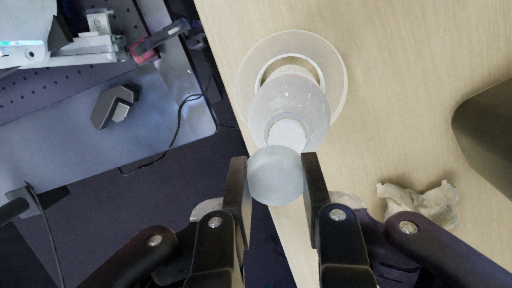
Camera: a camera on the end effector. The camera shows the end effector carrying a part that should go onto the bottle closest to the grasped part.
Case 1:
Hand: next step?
Swing the part's tail end 6 degrees to the left and 11 degrees toward the viewer, pivoting on its leading end. Shift the part 4 mm to the right and 3 mm toward the viewer. Then push it straight on.
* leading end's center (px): (275, 169)
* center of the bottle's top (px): (286, 140)
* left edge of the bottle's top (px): (267, 138)
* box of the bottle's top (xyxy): [268, 122, 305, 158]
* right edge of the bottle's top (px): (305, 143)
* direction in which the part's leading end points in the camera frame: [0.04, -0.51, 0.86]
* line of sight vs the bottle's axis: 19 degrees
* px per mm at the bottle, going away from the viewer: 1.6
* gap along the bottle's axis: 34 mm
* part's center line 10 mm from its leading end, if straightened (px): (273, 178)
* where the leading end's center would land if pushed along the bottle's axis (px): (279, 145)
